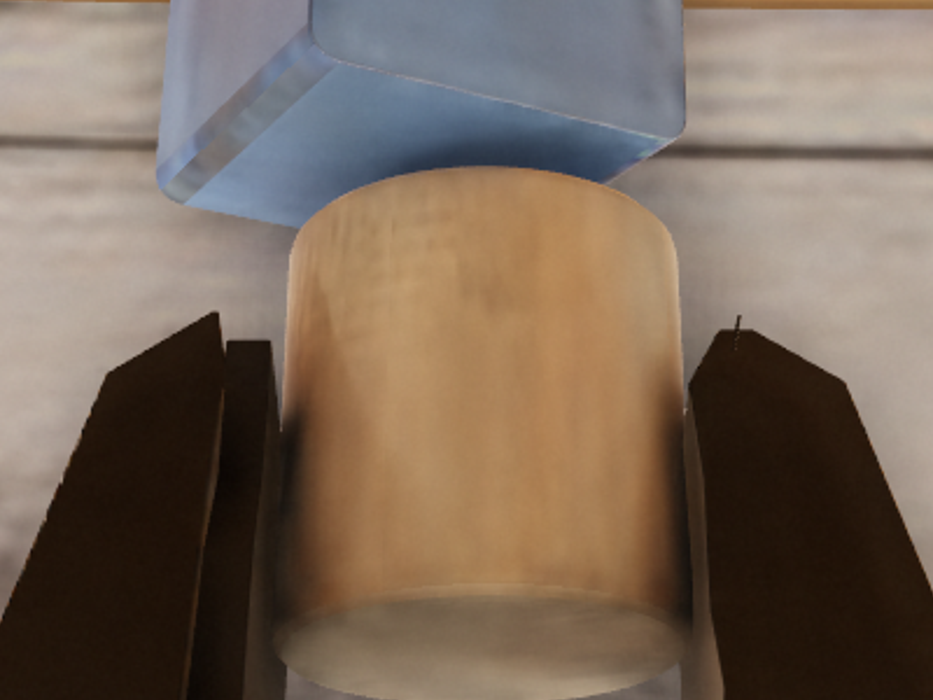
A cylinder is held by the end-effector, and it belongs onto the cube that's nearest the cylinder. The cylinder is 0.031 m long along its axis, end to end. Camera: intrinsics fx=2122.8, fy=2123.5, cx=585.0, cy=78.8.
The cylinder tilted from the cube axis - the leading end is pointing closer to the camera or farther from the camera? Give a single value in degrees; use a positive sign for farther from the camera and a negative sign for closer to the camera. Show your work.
If it were straight, the cylinder would be seen about 69° from end-on
It's seen about 64° from end-on
Its rear end leans 69 - 64 = 5° closer to the camera, so its leading end points farther from the camera
Answer: 5
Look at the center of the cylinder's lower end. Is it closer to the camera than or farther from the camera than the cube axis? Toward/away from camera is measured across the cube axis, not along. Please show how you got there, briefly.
Leading end at (484,249), cube at (413,173)
Gap along the axis ≈ 4.3 mm
Pushed straight on, it lands at (484,197)
Its miss has a component of 21.8 px farther from the camera
Scale that way ≈ 5.17 px/mm
Offset = 21.8 / 5.17 = 4.2 mm
Answer: Farther
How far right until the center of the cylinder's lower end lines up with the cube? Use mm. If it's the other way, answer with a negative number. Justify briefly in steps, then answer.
Leading end at (484,249), cube at (413,173)
Gap along the axis ≈ 4.3 mm
Pushed straight on, it lands at (484,197)
Its miss has a component of 71.7 px right
Scale that way ≈ 13.36 px/mm
Offset = 71.7 / 13.36 = 5.4 mm
Answer: -5.4
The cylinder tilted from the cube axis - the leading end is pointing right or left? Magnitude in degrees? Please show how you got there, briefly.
Leading end at (484,249)
30 mm back along its center line: (484,648)
If it were straight, that would be at (477,656)
The difference has a component of 5.5 px right
At about 14.61 px/mm, that's 5.5 / 14.61 = 0.4 mm
Its rear end leans asin(0.4 / 30) = 1° that way, so its leading end points left
Answer: 1 degree left
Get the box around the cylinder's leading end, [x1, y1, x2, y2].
[290, 159, 674, 327]
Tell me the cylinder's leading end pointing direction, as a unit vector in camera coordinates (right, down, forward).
[-0.02, -0.86, 0.50]
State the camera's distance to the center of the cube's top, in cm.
15.8 cm
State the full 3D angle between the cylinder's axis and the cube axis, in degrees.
5
